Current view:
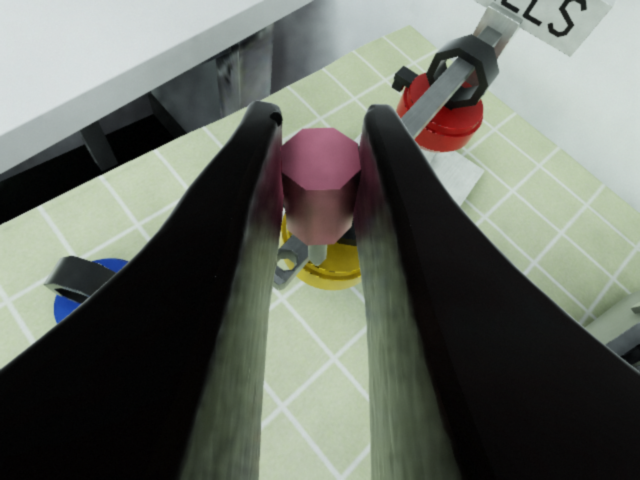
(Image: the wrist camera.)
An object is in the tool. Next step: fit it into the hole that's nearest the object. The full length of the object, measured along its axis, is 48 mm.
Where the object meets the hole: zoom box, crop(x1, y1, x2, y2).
crop(250, 230, 370, 350)
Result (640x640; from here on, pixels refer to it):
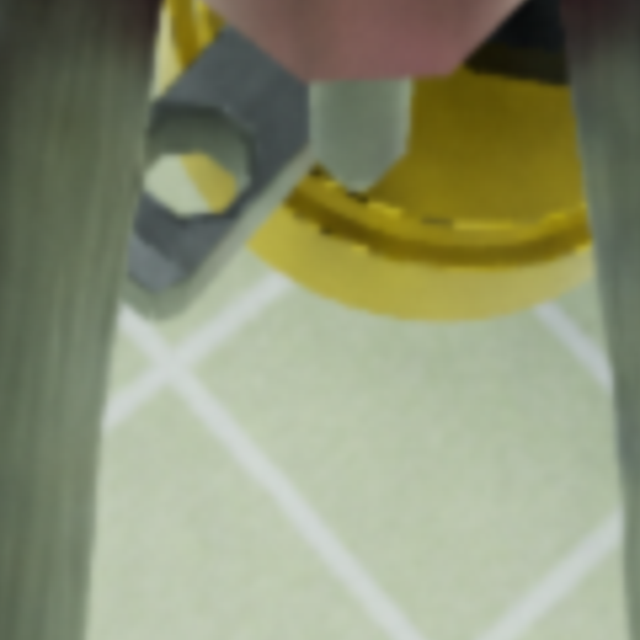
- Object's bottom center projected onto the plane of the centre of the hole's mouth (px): [330, 243]
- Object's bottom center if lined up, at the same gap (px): [211, 86]
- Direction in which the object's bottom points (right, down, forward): [-0.02, 0.47, 0.88]
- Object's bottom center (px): [356, 175]
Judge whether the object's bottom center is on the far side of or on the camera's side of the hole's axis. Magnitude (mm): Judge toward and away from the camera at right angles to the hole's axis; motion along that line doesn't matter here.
2.7 mm to the camera's side
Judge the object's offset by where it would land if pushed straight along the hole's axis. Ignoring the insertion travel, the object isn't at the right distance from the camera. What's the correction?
Move it farther from the camera.
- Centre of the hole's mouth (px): [195, 161]
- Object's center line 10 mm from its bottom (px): [359, 93]
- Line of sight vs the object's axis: 24.5°
